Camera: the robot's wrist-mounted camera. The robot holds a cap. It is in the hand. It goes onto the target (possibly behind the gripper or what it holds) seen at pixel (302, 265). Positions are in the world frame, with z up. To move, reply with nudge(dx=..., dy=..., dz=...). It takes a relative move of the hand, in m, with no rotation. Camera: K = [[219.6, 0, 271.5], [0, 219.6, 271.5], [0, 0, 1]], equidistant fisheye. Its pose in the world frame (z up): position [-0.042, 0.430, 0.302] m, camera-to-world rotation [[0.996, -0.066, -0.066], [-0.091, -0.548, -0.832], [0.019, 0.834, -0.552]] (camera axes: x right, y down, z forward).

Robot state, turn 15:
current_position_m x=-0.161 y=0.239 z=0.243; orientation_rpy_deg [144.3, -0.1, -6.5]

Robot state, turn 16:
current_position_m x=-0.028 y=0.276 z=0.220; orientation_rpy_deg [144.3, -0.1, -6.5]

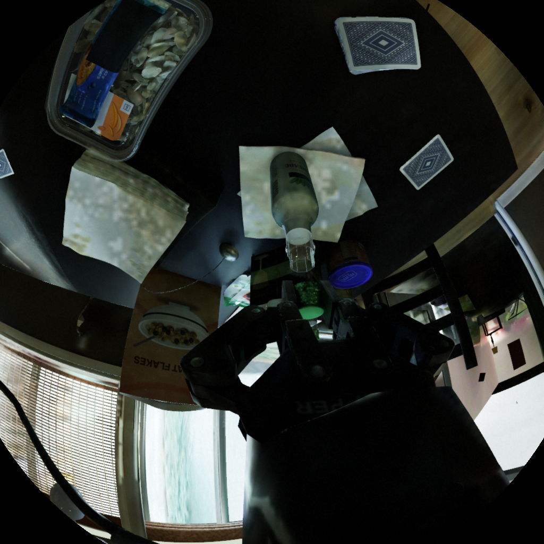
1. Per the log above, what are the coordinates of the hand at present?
x=-0.028 y=0.276 z=0.220
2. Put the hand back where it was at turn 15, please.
nudge(dx=-0.133, dy=-0.037, dz=0.023)
